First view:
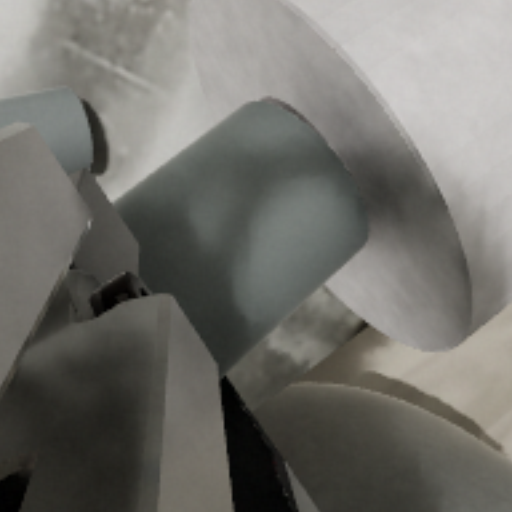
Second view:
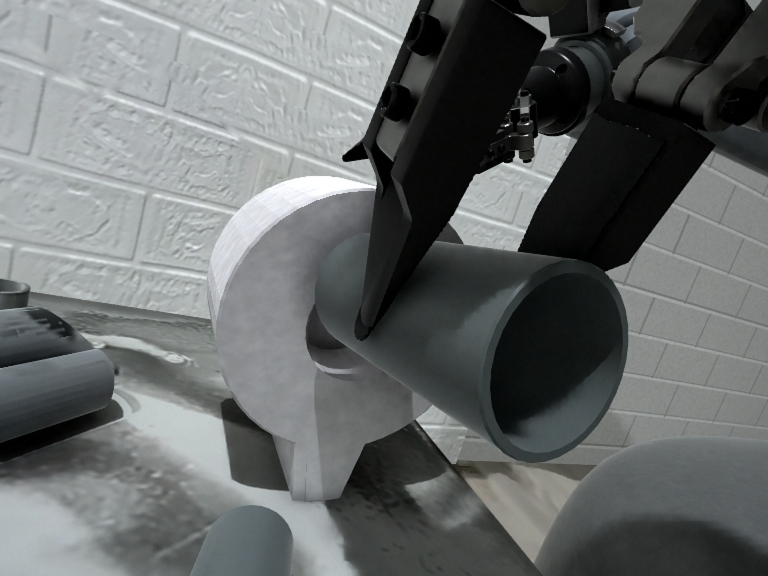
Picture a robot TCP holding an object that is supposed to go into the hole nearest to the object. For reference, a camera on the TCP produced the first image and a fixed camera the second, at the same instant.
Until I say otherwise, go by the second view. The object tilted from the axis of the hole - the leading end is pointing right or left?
Left
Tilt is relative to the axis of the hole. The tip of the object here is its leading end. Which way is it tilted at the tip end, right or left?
left
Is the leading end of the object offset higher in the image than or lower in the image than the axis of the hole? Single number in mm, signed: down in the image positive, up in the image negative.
-14.4
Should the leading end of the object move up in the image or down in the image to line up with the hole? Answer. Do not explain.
Down
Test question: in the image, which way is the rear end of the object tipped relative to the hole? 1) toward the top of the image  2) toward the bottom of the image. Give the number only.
1
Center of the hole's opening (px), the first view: (308, 174)
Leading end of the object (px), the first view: (299, 178)
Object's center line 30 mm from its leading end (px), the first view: (169, 285)
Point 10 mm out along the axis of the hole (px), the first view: (267, 201)
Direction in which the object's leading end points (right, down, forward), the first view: [0.73, -0.58, 0.37]
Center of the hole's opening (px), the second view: (362, 328)
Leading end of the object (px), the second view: (369, 290)
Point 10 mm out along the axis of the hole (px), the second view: (374, 341)
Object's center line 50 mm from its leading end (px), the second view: (485, 335)
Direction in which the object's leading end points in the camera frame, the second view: [-0.47, -0.16, 0.87]
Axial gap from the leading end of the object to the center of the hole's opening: 7.0 mm
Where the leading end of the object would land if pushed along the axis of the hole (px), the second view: (360, 283)
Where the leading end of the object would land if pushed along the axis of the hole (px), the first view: (330, 157)
